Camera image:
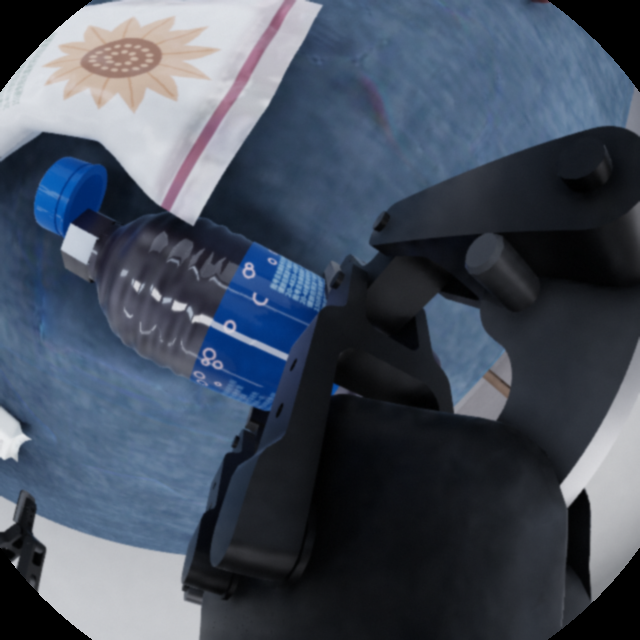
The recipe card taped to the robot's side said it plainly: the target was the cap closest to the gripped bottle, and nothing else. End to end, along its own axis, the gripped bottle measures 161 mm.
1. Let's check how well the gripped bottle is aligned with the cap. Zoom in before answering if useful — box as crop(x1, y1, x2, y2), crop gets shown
crop(10, 100, 260, 350)
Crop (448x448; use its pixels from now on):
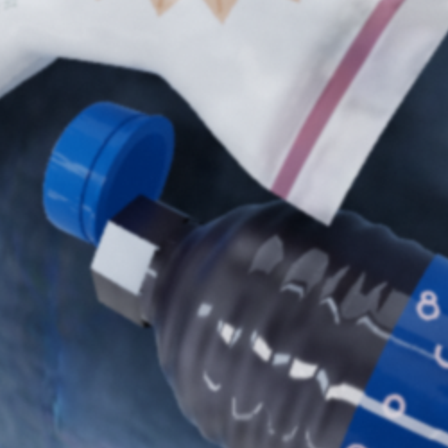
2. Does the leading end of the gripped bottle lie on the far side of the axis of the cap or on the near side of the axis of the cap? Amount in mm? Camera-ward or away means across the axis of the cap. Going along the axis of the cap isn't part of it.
Far side, 0.6 mm
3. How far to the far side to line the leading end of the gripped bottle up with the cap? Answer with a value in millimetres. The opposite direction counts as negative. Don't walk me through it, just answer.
-0.6
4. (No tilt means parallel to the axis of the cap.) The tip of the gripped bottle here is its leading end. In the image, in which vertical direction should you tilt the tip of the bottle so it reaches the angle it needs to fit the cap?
Down
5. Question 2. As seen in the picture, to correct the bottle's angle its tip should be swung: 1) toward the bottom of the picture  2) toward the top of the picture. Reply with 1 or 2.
1
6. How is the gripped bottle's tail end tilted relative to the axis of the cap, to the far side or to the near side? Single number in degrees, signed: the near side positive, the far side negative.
10
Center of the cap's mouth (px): (136, 186)
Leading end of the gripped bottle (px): (129, 249)
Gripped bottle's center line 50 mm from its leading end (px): (306, 342)
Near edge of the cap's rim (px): (115, 173)
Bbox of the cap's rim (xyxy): [105, 133, 165, 239]
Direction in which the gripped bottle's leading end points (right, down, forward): [-0.85, -0.42, -0.31]
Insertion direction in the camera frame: [-0.81, -0.34, -0.48]
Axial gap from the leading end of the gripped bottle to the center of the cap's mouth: 4.7 mm
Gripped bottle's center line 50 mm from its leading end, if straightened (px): (316, 327)
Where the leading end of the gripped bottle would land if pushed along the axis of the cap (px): (113, 242)
